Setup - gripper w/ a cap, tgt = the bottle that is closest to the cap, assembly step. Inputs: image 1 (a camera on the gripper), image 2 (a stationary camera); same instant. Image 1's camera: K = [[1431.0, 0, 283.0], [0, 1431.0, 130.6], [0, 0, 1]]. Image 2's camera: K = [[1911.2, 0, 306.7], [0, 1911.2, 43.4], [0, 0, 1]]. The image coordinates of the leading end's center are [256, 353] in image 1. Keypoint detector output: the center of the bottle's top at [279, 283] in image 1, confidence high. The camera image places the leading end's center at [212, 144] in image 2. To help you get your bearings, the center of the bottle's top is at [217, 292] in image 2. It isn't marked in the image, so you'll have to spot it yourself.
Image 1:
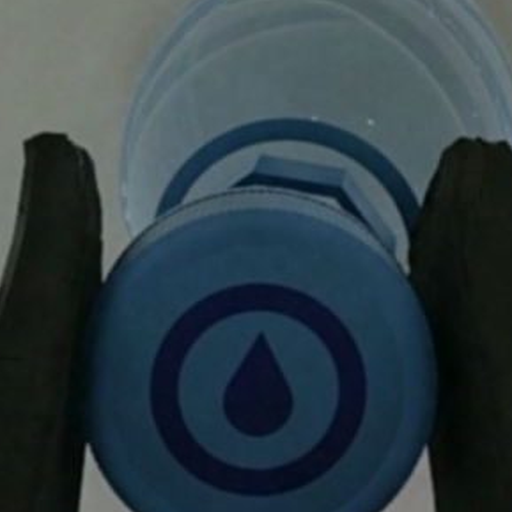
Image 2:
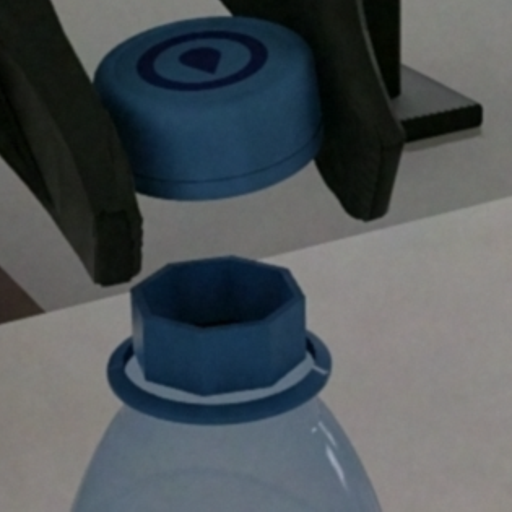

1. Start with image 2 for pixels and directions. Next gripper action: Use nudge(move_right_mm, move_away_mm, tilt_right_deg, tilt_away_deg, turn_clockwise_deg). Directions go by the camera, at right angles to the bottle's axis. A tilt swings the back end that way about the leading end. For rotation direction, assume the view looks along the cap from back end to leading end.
nudge(0.0, -0.3, 4, 7, 0)
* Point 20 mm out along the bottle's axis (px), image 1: [260, 341]
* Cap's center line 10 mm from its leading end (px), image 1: [257, 380]
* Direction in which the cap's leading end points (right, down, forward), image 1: [-0.03, -0.08, 1.00]
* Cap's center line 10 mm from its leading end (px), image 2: [204, 81]
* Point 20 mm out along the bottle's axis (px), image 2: [213, 163]
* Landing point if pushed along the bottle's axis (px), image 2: [217, 291]
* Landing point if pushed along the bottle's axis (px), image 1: [278, 286]
